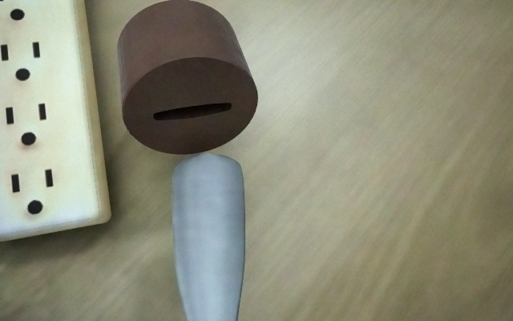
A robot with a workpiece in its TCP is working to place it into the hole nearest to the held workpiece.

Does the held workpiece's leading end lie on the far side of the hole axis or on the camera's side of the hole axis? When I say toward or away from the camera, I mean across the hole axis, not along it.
far side

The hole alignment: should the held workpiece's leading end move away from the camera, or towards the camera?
towards

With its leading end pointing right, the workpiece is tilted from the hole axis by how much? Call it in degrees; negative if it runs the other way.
10

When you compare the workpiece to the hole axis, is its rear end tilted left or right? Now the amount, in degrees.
left, 10°

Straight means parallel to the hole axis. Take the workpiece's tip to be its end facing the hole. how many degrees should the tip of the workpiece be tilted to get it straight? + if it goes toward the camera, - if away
+2°

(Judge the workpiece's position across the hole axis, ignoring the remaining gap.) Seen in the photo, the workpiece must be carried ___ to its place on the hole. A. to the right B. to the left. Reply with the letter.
B
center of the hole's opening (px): (193, 112)
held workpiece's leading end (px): (208, 154)
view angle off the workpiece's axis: 51°
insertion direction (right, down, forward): [-0.26, -0.78, 0.57]
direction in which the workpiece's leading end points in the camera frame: [-0.09, -0.79, 0.61]

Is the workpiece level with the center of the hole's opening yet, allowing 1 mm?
no
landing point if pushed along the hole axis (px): (202, 131)
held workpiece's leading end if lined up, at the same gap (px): (199, 135)
